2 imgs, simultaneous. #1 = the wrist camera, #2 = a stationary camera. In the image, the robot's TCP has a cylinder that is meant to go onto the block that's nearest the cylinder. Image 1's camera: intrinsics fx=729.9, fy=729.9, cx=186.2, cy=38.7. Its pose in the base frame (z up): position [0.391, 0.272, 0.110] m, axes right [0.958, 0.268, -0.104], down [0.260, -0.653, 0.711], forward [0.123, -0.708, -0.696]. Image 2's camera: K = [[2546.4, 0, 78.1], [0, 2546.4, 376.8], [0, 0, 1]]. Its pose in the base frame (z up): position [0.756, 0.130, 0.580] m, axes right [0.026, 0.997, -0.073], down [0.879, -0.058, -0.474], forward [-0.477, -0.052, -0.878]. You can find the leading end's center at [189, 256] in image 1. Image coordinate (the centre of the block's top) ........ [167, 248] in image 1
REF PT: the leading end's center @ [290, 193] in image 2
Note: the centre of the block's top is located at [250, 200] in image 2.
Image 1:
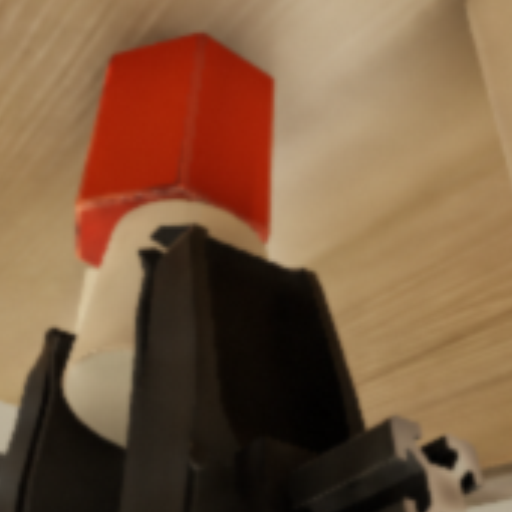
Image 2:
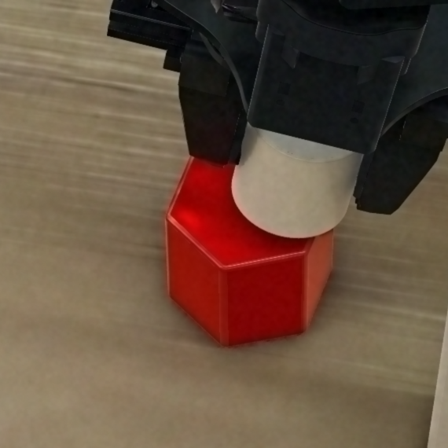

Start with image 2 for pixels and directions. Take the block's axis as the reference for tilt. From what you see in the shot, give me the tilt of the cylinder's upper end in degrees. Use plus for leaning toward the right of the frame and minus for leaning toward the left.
10°

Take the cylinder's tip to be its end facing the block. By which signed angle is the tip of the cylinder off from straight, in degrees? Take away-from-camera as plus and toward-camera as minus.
-8°

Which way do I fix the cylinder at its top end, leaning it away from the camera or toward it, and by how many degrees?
Toward the camera, 8°
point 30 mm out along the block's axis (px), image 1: [145, 411]
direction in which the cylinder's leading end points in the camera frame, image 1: [0.18, -0.54, 0.82]
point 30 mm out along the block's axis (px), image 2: [248, 133]
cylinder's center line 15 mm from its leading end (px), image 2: [300, 153]
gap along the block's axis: 5.8 mm
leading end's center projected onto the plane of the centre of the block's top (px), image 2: [290, 205]
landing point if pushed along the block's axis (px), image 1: [192, 227]
